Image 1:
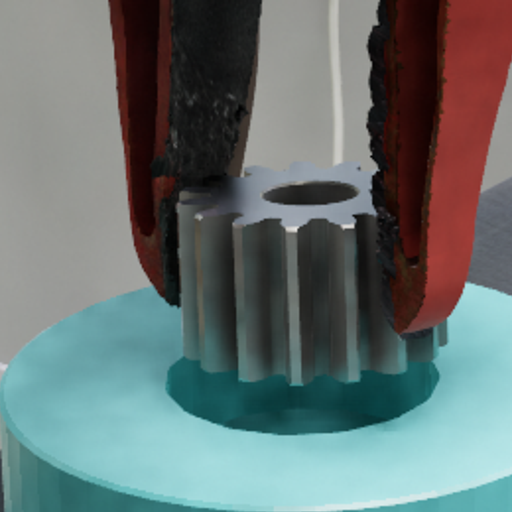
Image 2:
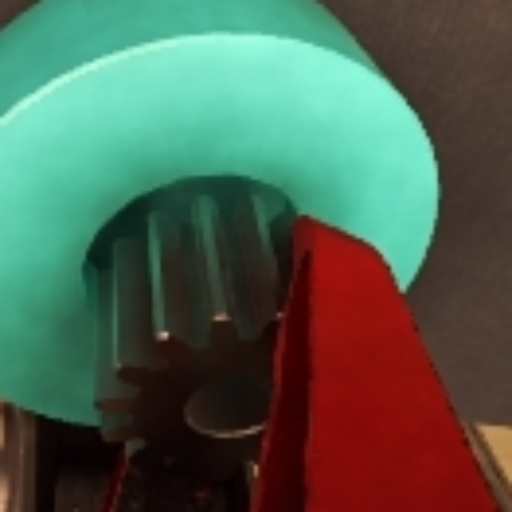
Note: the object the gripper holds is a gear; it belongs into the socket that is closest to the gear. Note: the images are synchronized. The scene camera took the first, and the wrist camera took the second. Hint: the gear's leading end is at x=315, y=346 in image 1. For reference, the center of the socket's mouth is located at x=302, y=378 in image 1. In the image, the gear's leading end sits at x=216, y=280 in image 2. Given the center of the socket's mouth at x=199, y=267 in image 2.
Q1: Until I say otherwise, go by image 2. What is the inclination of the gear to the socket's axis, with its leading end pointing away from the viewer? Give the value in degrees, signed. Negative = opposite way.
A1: 0
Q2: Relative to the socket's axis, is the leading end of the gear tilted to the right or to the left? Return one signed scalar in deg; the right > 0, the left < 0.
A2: 7
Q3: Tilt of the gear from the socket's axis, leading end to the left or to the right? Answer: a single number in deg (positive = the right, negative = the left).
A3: 7
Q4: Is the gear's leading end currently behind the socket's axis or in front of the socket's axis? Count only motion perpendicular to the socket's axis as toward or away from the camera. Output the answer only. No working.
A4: In front
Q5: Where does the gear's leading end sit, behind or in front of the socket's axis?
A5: In front
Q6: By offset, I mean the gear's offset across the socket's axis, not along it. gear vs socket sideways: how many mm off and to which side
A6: 2.3 mm, right
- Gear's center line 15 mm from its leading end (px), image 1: x=312, y=256
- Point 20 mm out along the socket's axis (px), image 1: x=299, y=262
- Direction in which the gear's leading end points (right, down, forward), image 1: [0.03, 0.95, 0.31]
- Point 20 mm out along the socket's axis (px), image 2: x=224, y=352
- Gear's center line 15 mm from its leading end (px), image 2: x=227, y=350
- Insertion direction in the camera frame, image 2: [-0.24, -0.55, 0.80]
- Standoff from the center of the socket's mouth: 6.4 mm
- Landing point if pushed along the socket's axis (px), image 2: x=208, y=256
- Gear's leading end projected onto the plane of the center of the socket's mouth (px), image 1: x=316, y=383
